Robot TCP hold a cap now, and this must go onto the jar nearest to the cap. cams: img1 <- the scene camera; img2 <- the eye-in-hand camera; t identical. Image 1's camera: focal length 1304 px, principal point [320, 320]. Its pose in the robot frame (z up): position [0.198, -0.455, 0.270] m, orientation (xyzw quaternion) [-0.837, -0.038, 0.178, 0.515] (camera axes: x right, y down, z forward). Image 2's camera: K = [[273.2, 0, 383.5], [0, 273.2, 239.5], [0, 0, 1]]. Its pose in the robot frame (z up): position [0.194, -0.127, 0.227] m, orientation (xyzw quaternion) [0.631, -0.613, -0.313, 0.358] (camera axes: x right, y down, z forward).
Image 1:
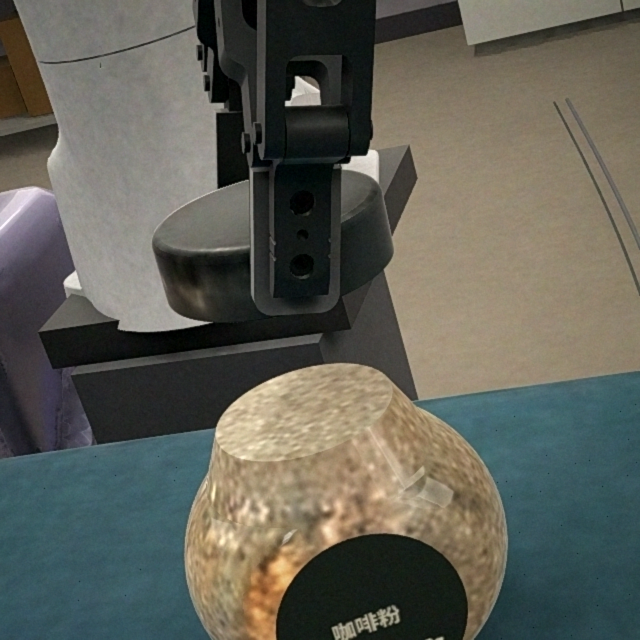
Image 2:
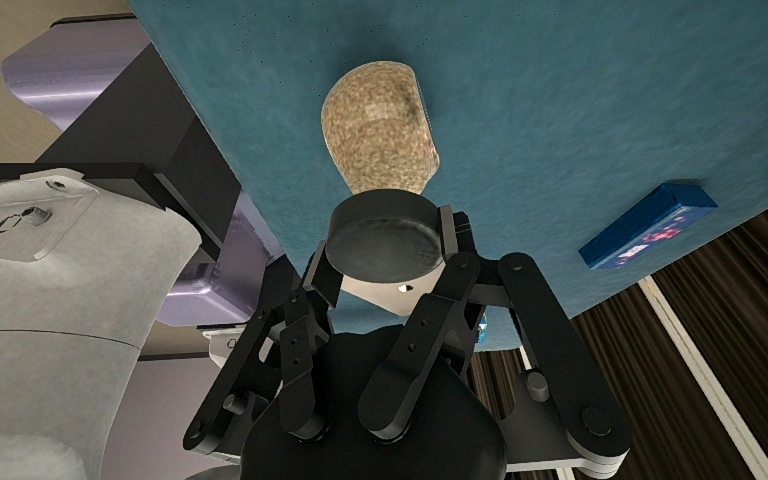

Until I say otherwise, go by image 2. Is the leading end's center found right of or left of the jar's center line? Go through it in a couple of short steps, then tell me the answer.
Leading end at [386, 229], jar at [387, 181]
Gap along the axis ≈ 43.3 mm
Pushed straight on, it lands at [382, 176]
Its miss has a component of 4.4 px left
Scale that way ≈ 1.48 px/mm
Offset = 4.4 / 1.48 = 3.0 mm
Final answer: left

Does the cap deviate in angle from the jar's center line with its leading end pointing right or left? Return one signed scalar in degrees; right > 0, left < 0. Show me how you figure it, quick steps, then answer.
Leading end at [386, 229]
10 mm back along its center line: [386, 243]
If it were straight, that would be at [386, 244]
The difference has a component of 0.6 px left
At about 1.78 px/mm, that's 0.6 / 1.78 = 0.3 mm
Its rear end leans asin(0.3 / 10) = 2° that way, so its leading end points right
Final answer: 2

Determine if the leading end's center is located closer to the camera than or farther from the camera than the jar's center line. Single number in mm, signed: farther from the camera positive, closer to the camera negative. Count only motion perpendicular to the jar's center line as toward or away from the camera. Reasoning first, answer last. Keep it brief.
Image 2: leading end at [386, 229], jar at [387, 181]
Image 1: leading end at [280, 271], jar at [303, 409]
Let g be the gap along the axis, d the offset away from image 2's camera, and s the offset to the right in image 2
s ≈ -2.9 mm
In image 2 it looks 27.1 mm out along the axis: 0.7 g + 0.71 d + 0.01 s = 27.1
In image 1 it looks 5.3 mm across the axis (right is positive): -0.95 d - 0.3 s = 5.3
Solving: g = 43.5 mm, d = -4.7 mm
Final answer: -4.7

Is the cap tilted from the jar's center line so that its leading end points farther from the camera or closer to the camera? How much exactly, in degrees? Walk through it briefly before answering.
If it were straight, the cap would be seen about 55° from end-on
It's seen about 52° from end-on
Its rear end leans 55 - 52 = 3° closer to the camera, so its leading end points farther from the camera
Final answer: farther, 3°
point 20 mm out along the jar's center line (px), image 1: [285, 350]
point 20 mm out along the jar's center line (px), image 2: [389, 203]
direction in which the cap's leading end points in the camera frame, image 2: [-0.01, -0.81, 0.58]
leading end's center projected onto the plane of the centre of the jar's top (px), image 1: [320, 402]

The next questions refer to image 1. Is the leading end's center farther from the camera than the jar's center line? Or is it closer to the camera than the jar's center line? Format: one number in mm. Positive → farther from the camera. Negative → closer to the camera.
1.4
